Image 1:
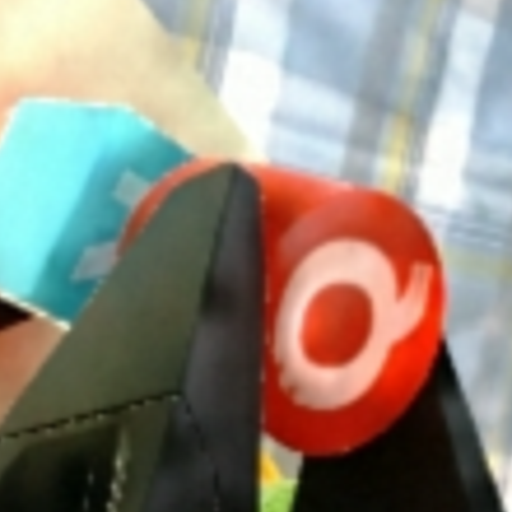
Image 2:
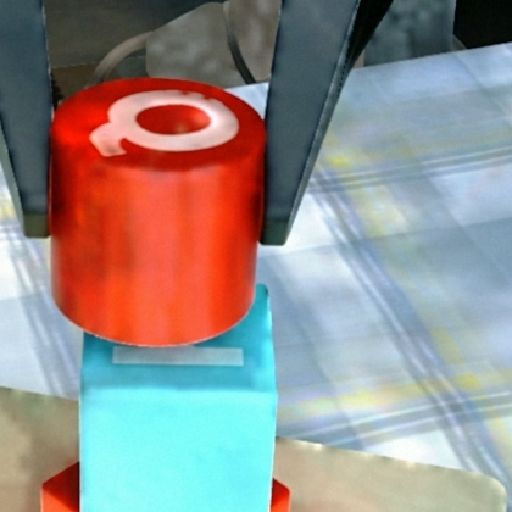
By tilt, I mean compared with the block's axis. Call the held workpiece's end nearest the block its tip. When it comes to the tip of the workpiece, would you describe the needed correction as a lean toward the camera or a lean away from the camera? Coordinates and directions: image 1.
Toward
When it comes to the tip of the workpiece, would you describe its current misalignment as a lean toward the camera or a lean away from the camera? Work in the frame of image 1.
Away
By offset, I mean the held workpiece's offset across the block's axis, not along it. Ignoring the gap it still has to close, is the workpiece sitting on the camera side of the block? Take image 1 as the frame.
No
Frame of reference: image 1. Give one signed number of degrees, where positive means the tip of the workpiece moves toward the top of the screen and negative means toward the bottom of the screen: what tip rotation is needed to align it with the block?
-3
